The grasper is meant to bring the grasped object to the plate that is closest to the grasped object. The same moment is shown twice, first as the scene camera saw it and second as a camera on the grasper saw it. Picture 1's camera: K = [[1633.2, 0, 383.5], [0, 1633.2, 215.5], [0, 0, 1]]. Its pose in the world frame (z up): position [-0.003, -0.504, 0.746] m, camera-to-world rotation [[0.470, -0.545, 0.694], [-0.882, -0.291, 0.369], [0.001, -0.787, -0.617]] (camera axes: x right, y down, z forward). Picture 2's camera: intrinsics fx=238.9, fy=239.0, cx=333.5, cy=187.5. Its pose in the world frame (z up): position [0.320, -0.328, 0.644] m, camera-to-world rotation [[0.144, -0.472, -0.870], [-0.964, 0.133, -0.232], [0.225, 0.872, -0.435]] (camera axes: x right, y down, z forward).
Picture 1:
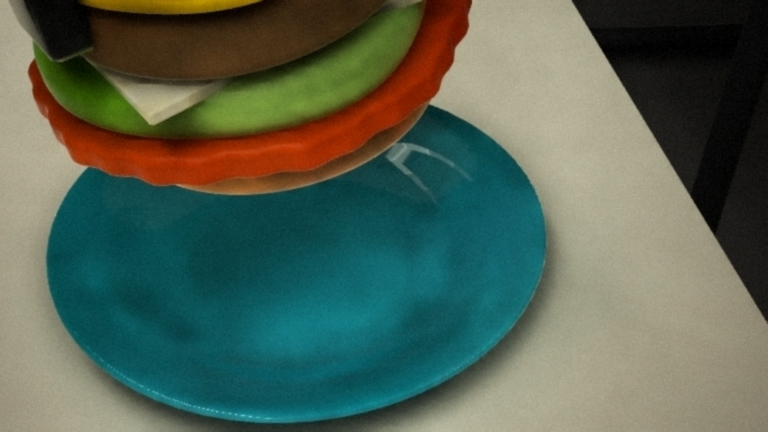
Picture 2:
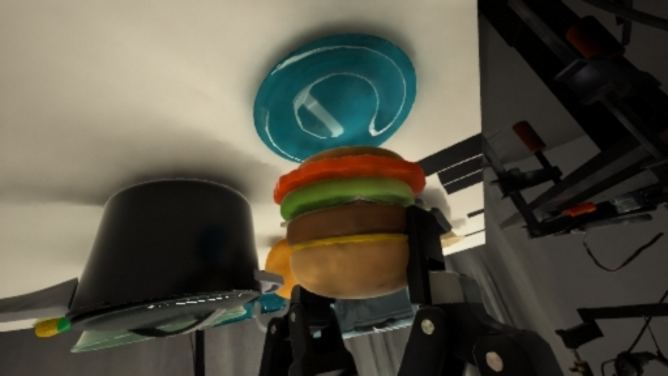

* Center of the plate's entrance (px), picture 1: [291, 238]
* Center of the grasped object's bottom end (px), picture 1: [279, 92]
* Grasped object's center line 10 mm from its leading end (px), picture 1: [267, 48]
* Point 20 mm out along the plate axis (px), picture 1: [288, 156]
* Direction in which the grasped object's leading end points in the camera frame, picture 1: [0.18, 0.73, 0.66]
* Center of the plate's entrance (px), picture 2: [337, 121]
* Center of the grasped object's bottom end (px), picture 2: [350, 169]
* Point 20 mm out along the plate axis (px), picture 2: [345, 147]
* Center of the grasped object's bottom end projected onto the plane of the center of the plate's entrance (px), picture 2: [336, 123]
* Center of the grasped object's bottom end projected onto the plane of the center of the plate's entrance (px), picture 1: [286, 241]

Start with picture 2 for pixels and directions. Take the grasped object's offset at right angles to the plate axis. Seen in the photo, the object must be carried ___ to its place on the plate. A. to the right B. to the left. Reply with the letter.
A

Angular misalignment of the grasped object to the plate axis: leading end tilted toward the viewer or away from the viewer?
Toward

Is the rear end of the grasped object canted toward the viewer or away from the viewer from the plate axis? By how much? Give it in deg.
5° away

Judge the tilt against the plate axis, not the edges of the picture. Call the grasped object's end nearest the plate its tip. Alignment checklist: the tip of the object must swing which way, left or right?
left

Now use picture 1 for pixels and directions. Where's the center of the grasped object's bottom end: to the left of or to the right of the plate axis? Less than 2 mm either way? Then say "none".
none

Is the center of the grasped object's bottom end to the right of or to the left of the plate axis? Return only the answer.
Left
